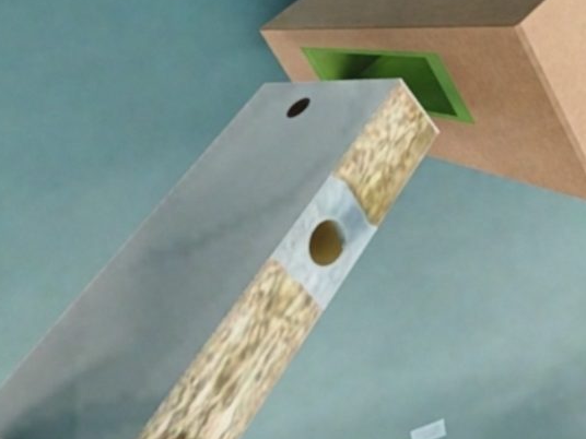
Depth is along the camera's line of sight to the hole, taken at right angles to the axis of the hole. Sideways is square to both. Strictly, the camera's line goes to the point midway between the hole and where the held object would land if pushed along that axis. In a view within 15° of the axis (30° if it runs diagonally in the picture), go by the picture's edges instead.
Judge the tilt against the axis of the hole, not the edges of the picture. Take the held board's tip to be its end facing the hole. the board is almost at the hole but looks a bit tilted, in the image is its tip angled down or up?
its tip is angled up.
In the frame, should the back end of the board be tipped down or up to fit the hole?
up
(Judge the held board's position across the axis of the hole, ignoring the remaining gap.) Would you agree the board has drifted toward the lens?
Yes
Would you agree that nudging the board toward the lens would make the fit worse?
Yes
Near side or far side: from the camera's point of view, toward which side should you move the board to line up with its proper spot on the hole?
Far side
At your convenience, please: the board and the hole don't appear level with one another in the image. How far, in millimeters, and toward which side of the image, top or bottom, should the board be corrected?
Toward the bottom, 1 mm
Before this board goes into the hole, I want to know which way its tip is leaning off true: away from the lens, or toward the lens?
Away from the lens
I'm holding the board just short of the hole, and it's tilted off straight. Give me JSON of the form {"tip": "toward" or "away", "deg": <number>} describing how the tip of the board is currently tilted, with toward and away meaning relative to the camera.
{"tip": "away", "deg": 5}
